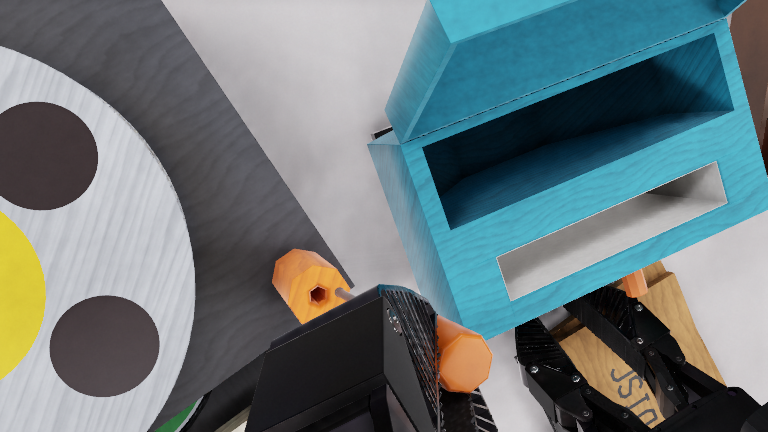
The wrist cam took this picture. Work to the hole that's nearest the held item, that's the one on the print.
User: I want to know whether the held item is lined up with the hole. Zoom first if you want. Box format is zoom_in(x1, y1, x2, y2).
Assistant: zoom_in(290, 240, 390, 340)
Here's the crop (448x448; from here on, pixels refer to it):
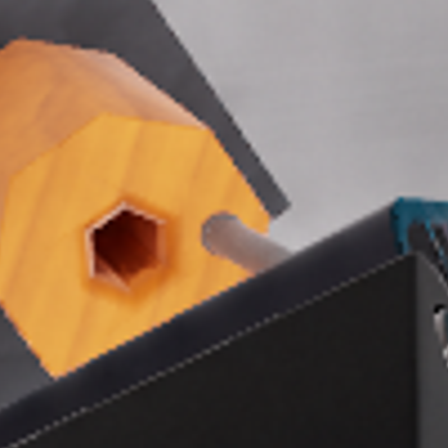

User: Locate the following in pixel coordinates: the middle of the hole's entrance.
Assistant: (131, 252)

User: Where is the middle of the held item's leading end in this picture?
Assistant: (215, 230)

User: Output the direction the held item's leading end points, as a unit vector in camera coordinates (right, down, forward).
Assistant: [-0.36, -0.08, 0.93]

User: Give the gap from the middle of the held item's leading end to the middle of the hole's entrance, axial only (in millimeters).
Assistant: 12.1 mm

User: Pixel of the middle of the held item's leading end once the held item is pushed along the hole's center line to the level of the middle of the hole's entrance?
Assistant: (184, 202)

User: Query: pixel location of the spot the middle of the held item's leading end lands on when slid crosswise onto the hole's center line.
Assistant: (161, 283)

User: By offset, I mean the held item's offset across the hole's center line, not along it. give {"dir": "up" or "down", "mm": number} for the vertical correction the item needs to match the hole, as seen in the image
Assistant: {"dir": "down", "mm": 3.9}

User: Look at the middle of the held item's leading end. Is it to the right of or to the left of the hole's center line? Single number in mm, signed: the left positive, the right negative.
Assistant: -4.4

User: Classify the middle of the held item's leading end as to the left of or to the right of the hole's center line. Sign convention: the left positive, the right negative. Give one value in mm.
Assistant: -4.4

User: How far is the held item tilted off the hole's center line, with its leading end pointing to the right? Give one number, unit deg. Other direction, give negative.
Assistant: -5

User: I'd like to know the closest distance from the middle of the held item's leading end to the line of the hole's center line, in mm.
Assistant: 5.9 mm

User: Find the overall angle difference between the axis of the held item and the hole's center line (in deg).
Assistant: 6°
